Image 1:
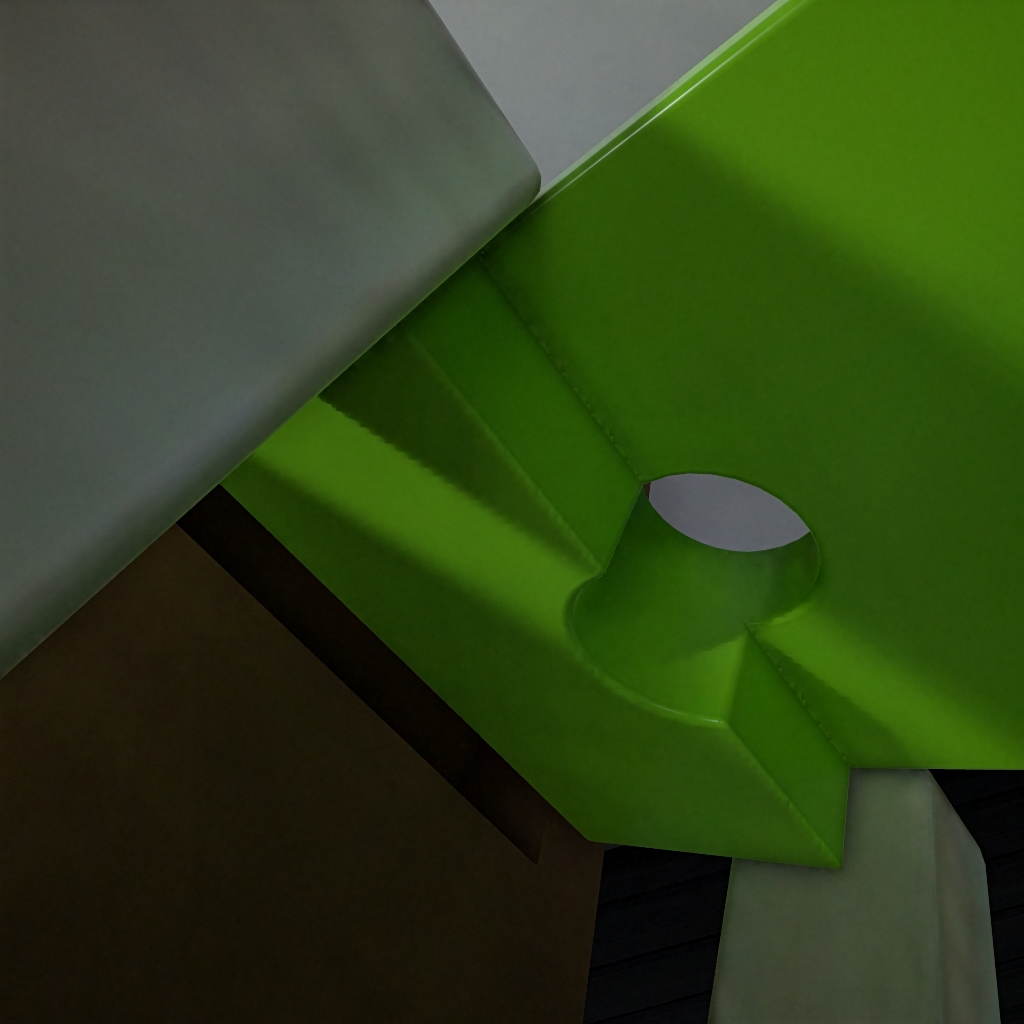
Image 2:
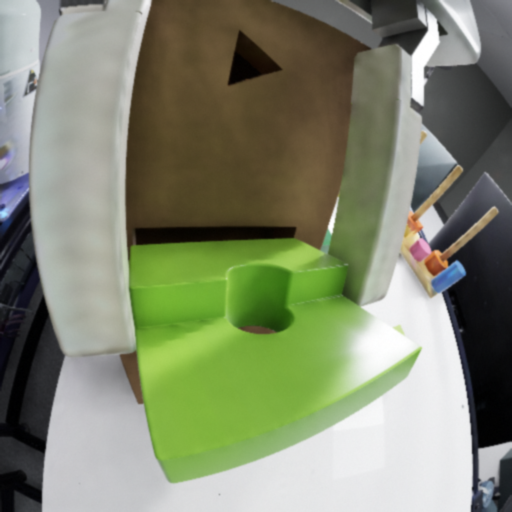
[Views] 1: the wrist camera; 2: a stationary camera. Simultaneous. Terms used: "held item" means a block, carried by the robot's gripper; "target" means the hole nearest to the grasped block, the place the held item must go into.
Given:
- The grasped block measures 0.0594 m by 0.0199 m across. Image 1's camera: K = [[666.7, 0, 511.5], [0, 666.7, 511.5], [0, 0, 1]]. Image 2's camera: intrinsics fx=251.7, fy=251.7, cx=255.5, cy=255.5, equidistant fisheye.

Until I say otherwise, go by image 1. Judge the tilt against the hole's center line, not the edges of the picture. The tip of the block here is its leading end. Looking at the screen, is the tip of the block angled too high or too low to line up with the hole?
Too high
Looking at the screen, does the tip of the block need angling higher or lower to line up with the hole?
Lower
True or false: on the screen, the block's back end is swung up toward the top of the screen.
False
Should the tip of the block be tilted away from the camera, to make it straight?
No
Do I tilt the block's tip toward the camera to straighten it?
Yes.
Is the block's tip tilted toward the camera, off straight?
No.
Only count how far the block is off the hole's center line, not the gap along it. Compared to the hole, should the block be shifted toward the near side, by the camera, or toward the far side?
Toward the near side, 1.9 mm.
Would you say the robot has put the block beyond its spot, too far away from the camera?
Yes
